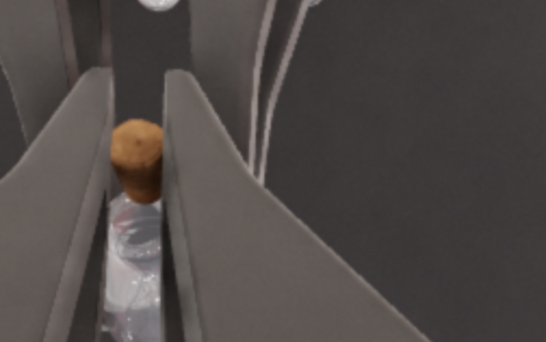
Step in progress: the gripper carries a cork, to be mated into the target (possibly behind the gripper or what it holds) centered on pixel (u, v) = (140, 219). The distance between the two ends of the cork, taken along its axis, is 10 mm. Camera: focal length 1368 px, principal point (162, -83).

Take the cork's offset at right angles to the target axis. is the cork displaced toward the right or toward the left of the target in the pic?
toward the right
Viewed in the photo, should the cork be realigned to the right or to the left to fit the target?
Left
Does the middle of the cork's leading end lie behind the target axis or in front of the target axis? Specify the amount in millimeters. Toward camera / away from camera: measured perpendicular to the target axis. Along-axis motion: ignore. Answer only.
behind, 3 mm
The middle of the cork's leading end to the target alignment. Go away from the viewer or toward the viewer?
toward
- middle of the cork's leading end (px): (147, 190)
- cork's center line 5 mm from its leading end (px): (141, 166)
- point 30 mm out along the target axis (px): (95, 65)
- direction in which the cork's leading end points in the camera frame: [0.15, 0.73, 0.67]
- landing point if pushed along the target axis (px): (150, 199)
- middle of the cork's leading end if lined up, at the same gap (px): (137, 210)
